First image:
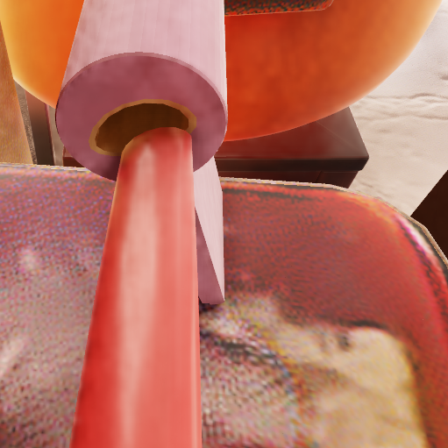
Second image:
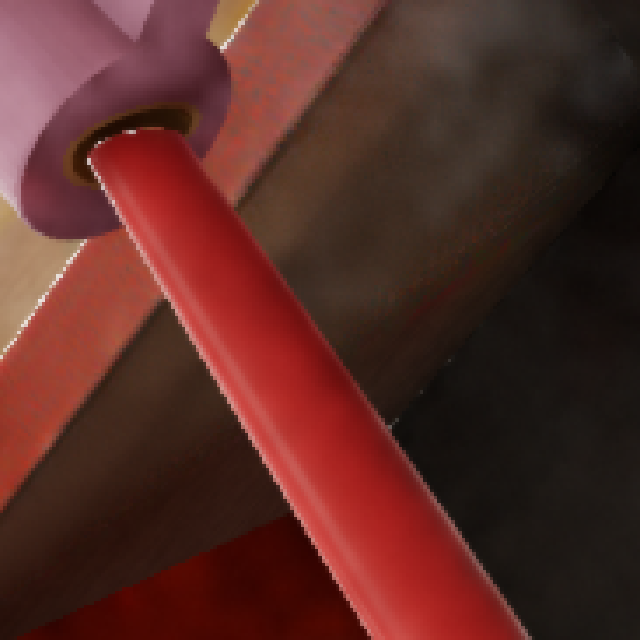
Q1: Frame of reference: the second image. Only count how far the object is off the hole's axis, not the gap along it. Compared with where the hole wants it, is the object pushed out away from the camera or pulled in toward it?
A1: Pulled in
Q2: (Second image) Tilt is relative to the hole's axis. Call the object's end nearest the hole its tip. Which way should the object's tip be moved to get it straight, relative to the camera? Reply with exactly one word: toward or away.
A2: away
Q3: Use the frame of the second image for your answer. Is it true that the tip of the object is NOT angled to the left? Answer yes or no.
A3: yes
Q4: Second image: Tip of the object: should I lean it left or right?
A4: Left.
